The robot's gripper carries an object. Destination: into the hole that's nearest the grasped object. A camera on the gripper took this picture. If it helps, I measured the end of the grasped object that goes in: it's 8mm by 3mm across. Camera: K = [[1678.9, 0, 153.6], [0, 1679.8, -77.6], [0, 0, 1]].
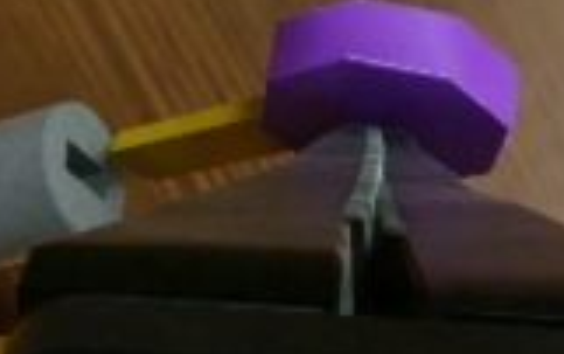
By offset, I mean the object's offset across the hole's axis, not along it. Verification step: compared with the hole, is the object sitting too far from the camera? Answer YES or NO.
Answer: YES
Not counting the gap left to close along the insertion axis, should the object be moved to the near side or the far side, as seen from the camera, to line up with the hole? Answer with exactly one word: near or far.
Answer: near
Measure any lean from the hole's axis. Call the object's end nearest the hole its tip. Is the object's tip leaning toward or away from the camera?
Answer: It's leaning away from the camera.
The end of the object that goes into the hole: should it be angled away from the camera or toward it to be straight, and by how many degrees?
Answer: Toward the camera, 14°
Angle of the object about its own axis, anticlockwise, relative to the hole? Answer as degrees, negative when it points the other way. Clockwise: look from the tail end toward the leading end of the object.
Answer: -2
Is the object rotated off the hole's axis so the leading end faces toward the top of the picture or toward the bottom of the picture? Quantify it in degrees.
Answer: up, 1°
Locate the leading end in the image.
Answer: (121, 161)
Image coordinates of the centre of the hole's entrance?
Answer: (86, 170)
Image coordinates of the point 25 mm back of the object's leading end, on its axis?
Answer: (276, 123)
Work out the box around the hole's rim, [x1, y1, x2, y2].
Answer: [64, 138, 108, 202]
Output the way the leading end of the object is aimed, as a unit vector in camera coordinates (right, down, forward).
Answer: [-0.72, 0.26, 0.65]
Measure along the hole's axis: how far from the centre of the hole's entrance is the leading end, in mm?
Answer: 1.9 mm
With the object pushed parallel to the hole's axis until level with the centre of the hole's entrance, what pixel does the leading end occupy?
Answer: (108, 164)
